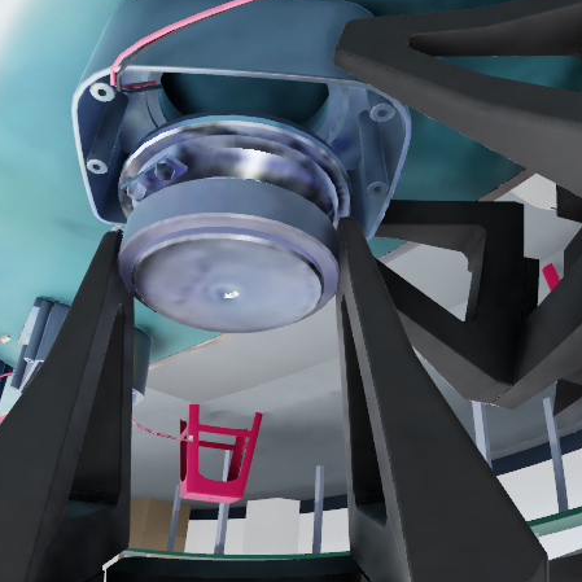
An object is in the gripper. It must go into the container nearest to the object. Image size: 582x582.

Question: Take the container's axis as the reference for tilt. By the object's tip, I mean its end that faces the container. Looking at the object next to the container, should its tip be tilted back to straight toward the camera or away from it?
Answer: Its tip should be tilted back toward the camera.
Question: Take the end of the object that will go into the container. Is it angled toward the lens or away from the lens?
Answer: Away from the lens
